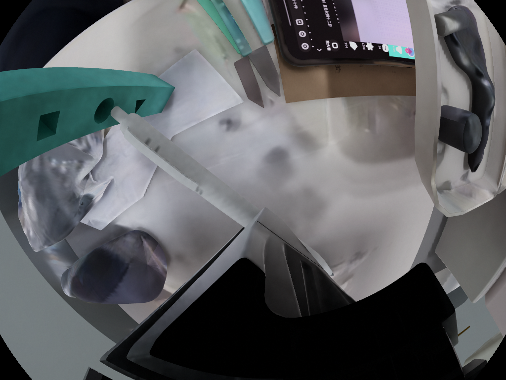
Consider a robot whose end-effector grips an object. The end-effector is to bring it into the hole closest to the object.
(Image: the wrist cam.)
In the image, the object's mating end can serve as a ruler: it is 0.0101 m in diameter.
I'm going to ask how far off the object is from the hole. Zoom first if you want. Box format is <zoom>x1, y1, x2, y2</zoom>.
<zoom>70, 80, 210, 220</zoom>
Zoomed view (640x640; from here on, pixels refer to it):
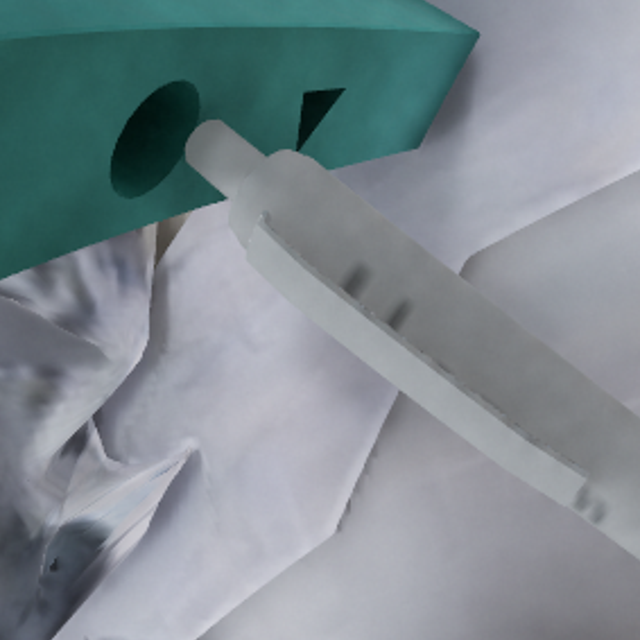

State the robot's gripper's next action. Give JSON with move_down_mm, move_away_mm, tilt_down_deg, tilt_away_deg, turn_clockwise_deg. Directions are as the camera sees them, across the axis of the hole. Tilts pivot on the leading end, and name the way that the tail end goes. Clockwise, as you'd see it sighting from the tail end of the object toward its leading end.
{"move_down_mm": 2.3, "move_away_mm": -5.9, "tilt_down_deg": -5, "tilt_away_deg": -1, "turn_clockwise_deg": 0}
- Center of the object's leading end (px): (200, 138)
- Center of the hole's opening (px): (155, 139)
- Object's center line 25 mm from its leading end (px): (384, 288)
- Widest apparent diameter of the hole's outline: 133 px
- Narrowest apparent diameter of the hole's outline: 64 px
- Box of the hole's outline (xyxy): [109, 80, 199, 198]
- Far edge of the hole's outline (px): (182, 156)
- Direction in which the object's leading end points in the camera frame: [-0.76, -0.59, -0.28]
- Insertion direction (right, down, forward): [-0.81, -0.52, -0.26]
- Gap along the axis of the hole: 1 mm
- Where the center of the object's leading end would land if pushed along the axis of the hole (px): (195, 135)
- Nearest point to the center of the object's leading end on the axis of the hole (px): (160, 143)
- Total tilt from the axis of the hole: 5 degrees
